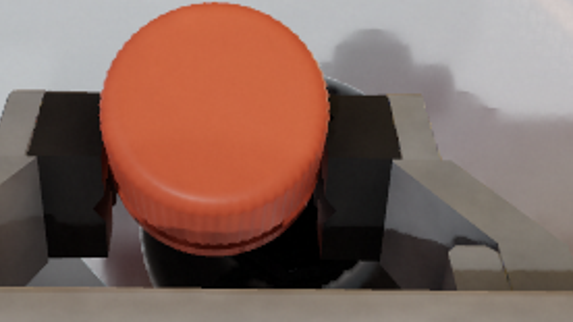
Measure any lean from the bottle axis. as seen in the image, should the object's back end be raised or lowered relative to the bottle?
it should be lowered.
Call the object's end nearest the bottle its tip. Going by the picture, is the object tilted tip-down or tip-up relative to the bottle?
tip-down
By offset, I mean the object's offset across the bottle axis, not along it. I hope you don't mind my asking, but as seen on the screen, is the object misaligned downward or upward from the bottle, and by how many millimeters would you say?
Upward, 6.0 mm
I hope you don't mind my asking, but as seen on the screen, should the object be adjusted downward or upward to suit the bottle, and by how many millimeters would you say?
Downward, 6.0 mm
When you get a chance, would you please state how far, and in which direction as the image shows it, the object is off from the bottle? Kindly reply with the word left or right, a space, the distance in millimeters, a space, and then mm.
left 13.1 mm
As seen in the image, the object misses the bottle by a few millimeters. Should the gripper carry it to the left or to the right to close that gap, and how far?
To the right, 13.1 mm
